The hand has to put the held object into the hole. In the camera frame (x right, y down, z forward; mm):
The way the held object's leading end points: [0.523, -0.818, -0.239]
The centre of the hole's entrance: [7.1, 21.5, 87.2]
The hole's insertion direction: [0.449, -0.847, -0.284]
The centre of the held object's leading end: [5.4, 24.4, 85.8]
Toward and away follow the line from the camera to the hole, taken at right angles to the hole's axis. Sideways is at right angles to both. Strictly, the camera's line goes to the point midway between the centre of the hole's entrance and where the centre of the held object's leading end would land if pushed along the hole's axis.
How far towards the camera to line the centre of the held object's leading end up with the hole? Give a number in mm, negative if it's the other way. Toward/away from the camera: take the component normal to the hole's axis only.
-2.3

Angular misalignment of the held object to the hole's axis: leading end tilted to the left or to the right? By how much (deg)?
3.9 degrees right

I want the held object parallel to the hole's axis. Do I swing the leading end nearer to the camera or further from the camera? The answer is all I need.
Nearer
